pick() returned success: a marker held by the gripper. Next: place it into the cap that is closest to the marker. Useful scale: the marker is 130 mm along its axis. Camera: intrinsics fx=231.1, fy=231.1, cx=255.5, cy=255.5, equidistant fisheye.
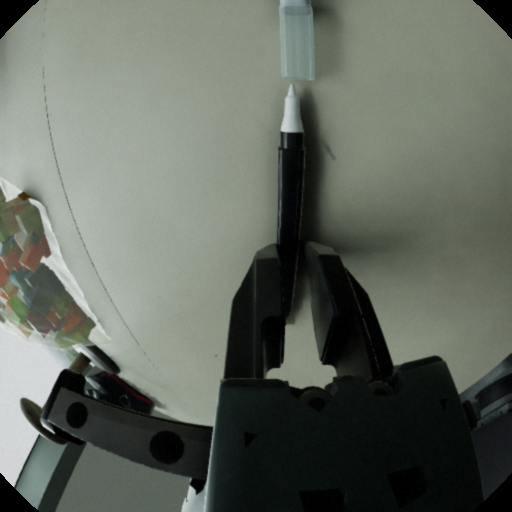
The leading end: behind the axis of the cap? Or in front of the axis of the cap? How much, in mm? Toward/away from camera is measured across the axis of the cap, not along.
Unclear from this view: probably between 3.0 mm in front and 11.0 mm behind. I'd look again from closer, or from another side.
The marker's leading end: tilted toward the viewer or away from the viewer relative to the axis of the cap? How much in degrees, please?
0 degrees
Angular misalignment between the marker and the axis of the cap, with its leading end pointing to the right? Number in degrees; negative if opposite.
0
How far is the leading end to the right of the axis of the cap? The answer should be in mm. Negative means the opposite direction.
-2.1
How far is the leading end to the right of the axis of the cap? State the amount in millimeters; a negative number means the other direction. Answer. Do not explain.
-2.1
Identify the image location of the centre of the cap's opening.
[298, 78]
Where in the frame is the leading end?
[292, 83]
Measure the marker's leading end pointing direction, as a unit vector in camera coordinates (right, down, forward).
[-0.03, -0.79, -0.61]
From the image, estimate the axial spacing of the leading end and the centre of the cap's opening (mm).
1.7 mm
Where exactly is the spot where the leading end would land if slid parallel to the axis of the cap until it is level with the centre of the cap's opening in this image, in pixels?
[292, 78]
